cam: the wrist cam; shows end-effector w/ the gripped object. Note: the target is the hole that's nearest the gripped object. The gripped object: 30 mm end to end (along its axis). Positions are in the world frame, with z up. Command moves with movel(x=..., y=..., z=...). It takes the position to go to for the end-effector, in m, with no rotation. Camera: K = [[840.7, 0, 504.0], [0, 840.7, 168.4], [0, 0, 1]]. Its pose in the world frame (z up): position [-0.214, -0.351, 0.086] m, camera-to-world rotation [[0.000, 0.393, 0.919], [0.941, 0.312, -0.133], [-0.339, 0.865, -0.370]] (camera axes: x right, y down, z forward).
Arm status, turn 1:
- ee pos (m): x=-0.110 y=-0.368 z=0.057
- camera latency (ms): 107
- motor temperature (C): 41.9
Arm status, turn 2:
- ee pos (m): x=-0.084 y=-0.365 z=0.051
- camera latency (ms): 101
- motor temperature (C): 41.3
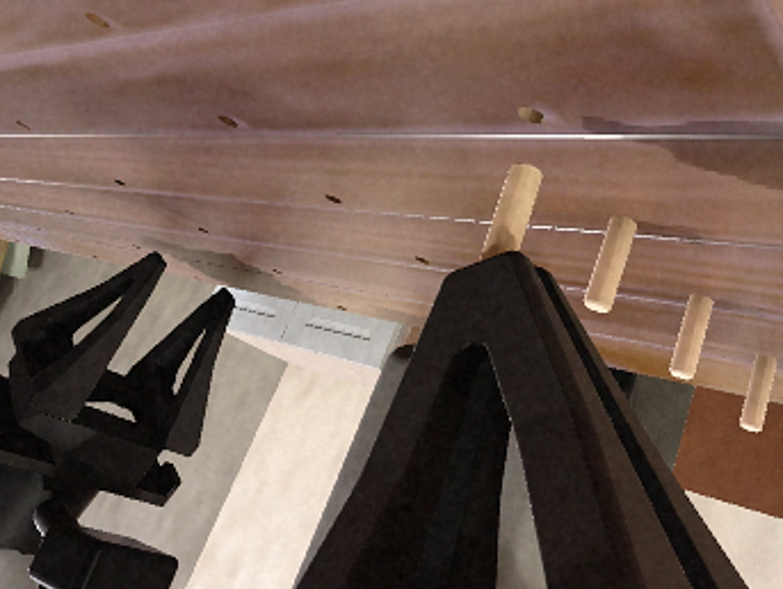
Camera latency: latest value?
101 ms
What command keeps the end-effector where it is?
movel(x=-0.084, y=-0.365, z=0.051)
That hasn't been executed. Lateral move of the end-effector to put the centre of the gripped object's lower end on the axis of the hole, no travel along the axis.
movel(x=-0.082, y=-0.368, z=0.051)
